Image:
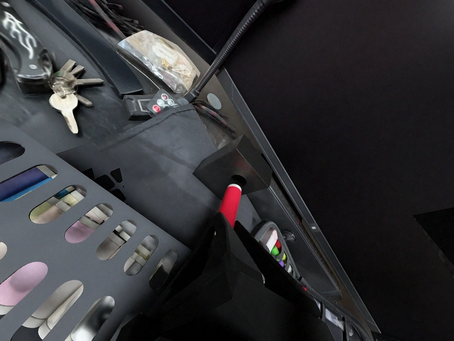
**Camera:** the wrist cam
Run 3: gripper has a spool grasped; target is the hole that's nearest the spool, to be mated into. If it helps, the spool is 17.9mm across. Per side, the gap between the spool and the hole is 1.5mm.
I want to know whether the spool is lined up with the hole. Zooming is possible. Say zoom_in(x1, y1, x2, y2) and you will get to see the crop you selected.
zoom_in(170, 160, 270, 260)
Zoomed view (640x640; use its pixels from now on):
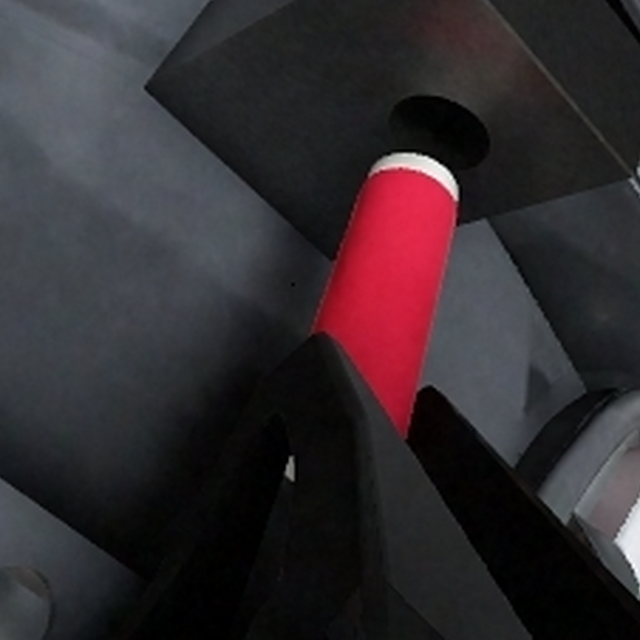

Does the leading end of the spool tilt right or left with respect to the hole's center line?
Left

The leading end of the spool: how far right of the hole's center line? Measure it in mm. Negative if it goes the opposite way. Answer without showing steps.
-0.6

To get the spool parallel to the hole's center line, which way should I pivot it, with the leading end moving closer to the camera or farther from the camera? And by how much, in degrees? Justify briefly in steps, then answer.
Leading end at (413, 186)
30 mm back along its center line: (376, 313)
If it were straight, that would be at (357, 322)
The difference has a component of 13.2 px closer to the camera
At about 3.09 px/mm, that's 13.2 / 3.09 = 4.3 mm
Its back end leans asin(4.3 / 30) = 8° that way, so its leading end points farther from the camera
Answer: Closer, 8°
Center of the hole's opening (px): (438, 133)
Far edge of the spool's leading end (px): (401, 215)
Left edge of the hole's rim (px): (389, 113)
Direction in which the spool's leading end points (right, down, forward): [0.24, -0.58, 0.78]
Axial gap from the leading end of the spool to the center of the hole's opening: 16.0 mm
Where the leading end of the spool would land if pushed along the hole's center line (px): (438, 125)
